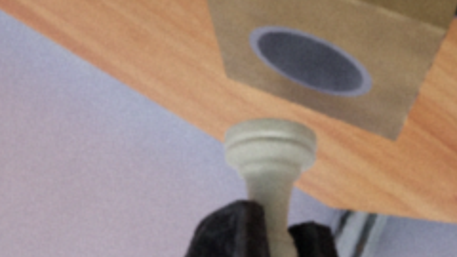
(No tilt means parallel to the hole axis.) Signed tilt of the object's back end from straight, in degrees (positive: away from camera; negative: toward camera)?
-8.6°
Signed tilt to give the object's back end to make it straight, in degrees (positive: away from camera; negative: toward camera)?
+8.6°
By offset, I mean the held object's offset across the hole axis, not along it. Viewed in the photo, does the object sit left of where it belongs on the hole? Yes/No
Yes
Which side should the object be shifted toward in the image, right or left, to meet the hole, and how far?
Right, 1.2 mm
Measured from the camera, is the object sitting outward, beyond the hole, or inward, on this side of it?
Outward
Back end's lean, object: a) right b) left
a
